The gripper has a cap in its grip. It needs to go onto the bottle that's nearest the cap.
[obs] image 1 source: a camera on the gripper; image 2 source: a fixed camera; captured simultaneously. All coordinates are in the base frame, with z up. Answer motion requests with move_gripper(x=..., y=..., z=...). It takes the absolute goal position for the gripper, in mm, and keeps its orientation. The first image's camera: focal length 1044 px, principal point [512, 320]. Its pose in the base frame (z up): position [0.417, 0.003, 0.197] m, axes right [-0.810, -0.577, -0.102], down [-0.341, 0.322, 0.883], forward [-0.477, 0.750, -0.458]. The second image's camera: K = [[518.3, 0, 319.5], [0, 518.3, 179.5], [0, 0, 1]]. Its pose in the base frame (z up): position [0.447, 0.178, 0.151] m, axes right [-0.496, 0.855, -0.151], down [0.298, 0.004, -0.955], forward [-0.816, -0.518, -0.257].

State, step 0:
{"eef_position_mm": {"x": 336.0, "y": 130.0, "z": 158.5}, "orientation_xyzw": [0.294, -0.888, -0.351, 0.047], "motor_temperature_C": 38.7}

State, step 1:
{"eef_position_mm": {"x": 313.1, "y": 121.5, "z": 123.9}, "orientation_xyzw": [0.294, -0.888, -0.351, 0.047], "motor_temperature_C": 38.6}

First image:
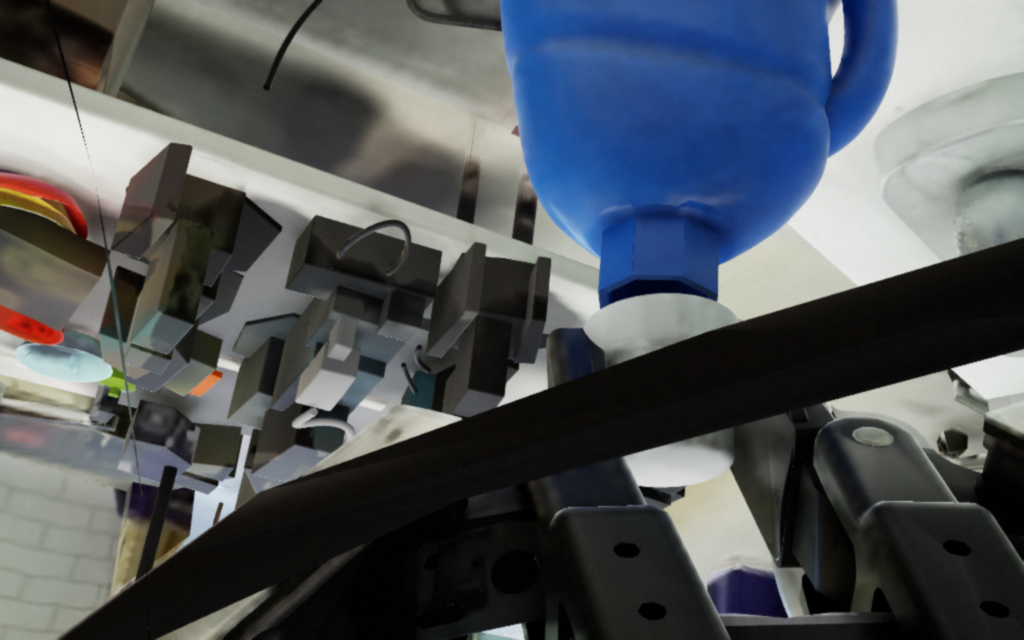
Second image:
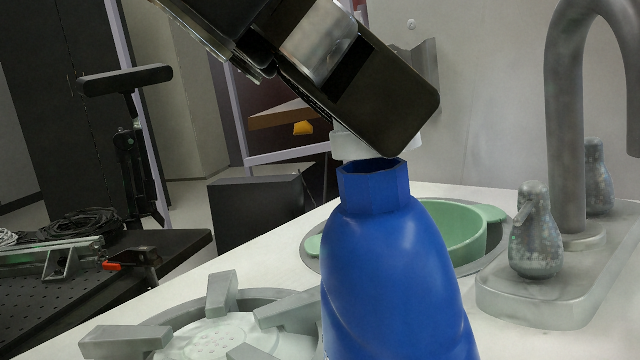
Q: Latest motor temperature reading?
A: 38.6 C

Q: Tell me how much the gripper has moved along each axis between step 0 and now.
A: {"x": -22.9, "y": -8.5, "z": -34.6}

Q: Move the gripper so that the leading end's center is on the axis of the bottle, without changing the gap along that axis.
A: move_gripper(x=315.0, y=120.1, z=123.9)
